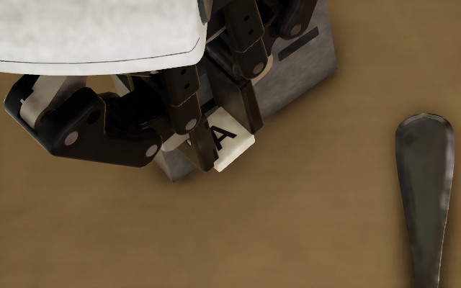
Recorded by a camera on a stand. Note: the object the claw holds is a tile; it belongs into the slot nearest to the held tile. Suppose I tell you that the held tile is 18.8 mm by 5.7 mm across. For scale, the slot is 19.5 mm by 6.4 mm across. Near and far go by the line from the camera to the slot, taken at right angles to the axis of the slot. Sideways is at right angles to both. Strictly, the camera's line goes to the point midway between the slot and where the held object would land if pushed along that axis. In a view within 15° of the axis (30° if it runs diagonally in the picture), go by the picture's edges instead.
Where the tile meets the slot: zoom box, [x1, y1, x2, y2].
[110, 50, 240, 180]
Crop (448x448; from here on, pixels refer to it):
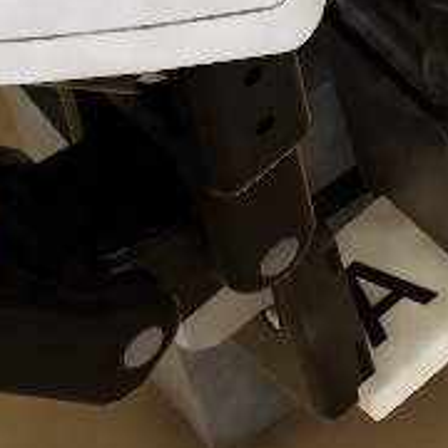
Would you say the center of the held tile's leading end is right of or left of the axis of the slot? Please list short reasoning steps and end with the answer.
Leading end at (324, 256), slot at (356, 181)
Gap along the axis ≈ 7.1 mm
Pushed straight in, it lands at (288, 214)
Its miss has a component of 72.6 px left
Scale that way ≈ 8.96 px/mm
Offset = 72.6 / 8.96 = 8.1 mm
Answer: Left
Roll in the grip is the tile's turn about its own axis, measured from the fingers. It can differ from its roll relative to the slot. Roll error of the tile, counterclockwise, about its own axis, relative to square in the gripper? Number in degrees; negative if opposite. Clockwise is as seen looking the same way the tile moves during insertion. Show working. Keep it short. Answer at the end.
Across its leading end, its midline runs from (261, 310) to (387, 203)
Square in the fingers, that would run from (261, 310) to (387, 203)
So it's rolled about 0°
Answer: 0
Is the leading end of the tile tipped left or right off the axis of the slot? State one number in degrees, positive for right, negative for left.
-6
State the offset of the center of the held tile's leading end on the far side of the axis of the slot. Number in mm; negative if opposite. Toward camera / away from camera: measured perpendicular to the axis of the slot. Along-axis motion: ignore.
-4.3
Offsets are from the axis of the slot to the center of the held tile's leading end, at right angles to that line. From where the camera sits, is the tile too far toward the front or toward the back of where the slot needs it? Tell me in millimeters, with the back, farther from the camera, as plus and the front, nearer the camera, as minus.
-4.3 mm
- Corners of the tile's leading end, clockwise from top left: (257, 297), (383, 190), (391, 216), (265, 322)
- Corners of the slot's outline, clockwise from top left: (281, 216), (422, 119), (430, 148), (290, 244)
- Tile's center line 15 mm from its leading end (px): (414, 337)
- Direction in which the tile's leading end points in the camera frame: [-0.66, -0.60, 0.45]
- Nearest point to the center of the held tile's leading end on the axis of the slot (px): (392, 223)
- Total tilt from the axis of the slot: 7 degrees
